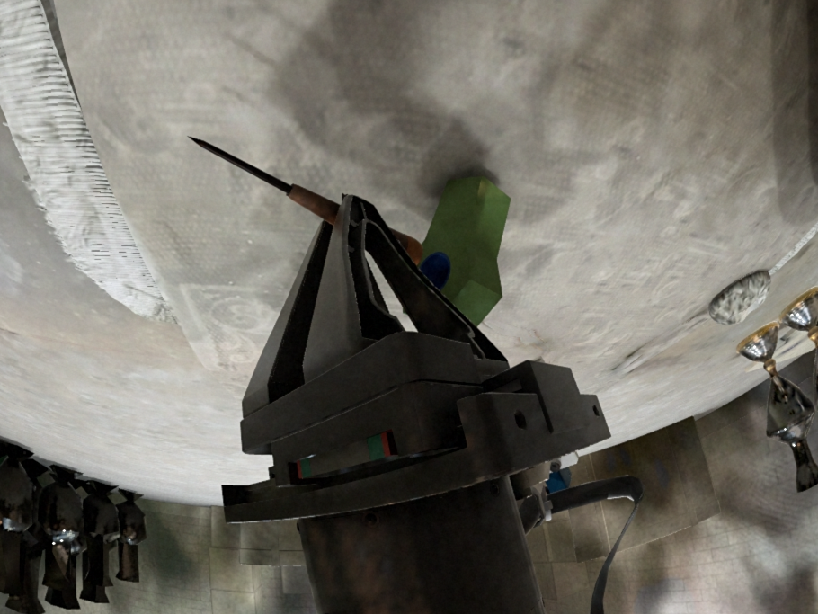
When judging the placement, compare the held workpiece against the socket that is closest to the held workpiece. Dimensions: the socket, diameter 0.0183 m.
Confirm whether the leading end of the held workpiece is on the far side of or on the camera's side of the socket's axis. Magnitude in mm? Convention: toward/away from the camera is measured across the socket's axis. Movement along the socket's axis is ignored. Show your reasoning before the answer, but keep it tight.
Leading end at [414, 257], socket at [432, 274]
Gap along the axis ≈ 9.9 mm
Pushed straight in, it lands at [431, 265]
Its miss has a component of 5.4 px away from the camera
Scale that way ≈ 1.46 px/mm
Offset = 5.4 / 1.46 = 3.7 mm
Final answer: 3.7 mm to the far side

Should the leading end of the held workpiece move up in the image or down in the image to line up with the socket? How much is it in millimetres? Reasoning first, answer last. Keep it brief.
Leading end at [414, 257], socket at [432, 274]
Gap along the axis ≈ 9.9 mm
Pushed straight in, it lands at [431, 265]
Its miss has a component of 7.3 px up in the image
Scale that way ≈ 2.3 px/mm
Offset = 7.3 / 2.3 = 3.2 mm
Final answer: 3.2 mm down

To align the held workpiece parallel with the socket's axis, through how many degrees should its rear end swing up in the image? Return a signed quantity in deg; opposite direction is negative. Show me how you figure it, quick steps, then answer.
Leading end at [414, 257]
50 mm back along its center line: [318, 204]
If it were straight, that would be at [314, 206]
The difference has a component of 3.0 px up in the image
At about 2.82 px/mm, that's 3.0 / 2.82 = 1.1 mm
Its rear end leans asin(1.1 / 50) = 1° that way, so its leading end points down in the image
Final answer: -1

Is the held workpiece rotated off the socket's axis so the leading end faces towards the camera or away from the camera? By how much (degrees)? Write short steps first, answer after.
Leading end at [414, 257]
50 mm back along its center line: [318, 204]
If it were straight, that would be at [314, 206]
The difference has a component of 2.7 px towards the camera
At about 0.96 px/mm, that's 2.7 / 0.96 = 2.8 mm
Its rear end leans asin(2.8 / 50) = 3° that way, so its leading end points away from the camera
Final answer: 3° away

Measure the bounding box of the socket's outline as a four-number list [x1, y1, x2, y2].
[417, 254, 448, 294]

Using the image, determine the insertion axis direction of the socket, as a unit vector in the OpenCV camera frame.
[0.73, 0.35, 0.58]

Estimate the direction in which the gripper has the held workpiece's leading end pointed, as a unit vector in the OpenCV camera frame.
[0.69, 0.35, 0.63]

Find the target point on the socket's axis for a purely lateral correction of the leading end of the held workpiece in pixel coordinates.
[416, 266]
